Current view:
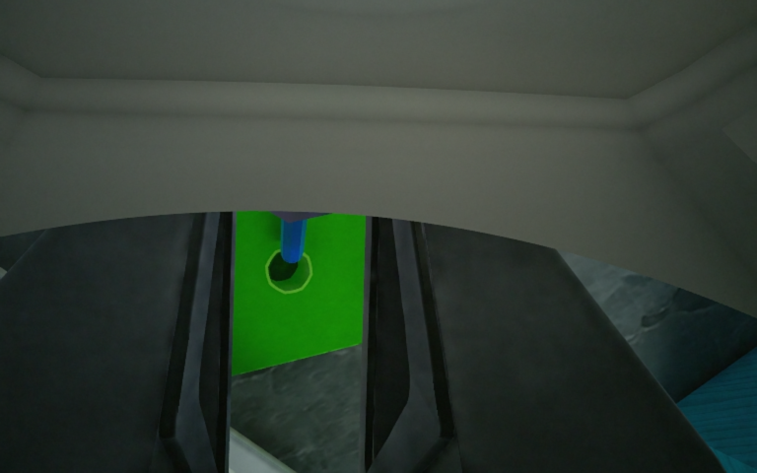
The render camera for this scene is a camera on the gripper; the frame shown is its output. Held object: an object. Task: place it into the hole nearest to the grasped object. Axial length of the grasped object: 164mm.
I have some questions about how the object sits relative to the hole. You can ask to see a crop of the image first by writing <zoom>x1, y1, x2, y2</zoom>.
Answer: <zoom>200, 190, 350, 340</zoom>
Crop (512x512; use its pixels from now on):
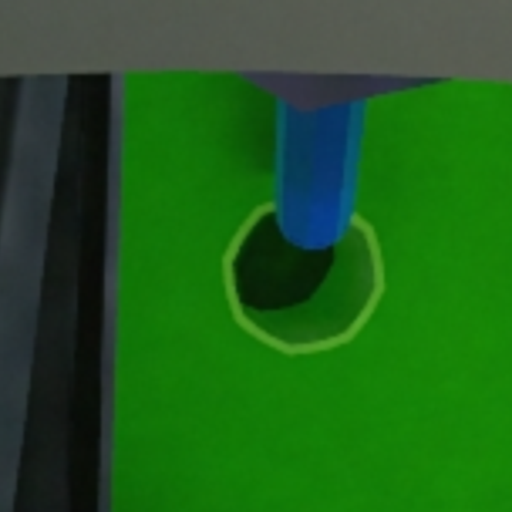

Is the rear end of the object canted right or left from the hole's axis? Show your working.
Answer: Leading end at (312, 222)
20 mm back along its center line: (319, 121)
If it were straight, that would be at (353, 247)
The difference has a component of 29.7 px left
At about 16.67 px/mm, that's 29.7 / 16.67 = 1.8 mm
Its rear end leans asin(1.8 / 20) = 5° that way, so its leading end points right
So: Left

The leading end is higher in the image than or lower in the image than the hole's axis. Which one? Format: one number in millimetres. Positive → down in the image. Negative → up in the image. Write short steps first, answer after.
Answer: Leading end at (312, 222), hole at (304, 273)
Gap along the axis ≈ 4.0 mm
Pushed straight in, it lands at (305, 218)
Its miss has a component of 55.5 px up in the image
Scale that way ≈ 14.51 px/mm
Offset = 55.5 / 14.51 = 3.8 mm
So: -3.8

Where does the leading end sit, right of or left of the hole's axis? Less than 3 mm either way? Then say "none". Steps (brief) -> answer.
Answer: Leading end at (312, 222), hole at (304, 273)
Gap along the axis ≈ 4.0 mm
Pushed straight in, it lands at (305, 218)
Its miss has a component of 1.2 px right
Scale that way ≈ 14.55 px/mm
Offset = 1.2 / 14.55 = 0.1 mm
So: none

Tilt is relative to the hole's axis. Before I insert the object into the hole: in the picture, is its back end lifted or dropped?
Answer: Lifted
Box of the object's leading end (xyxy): [278, 190, 346, 255]
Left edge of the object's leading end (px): (278, 224)
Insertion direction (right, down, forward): [-0.23, -0.05, 0.97]
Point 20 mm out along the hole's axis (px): (343, 304)
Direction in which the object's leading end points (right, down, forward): [-0.13, 0.33, 0.94]
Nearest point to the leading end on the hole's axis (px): (311, 279)
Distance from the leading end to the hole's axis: 3.8 mm
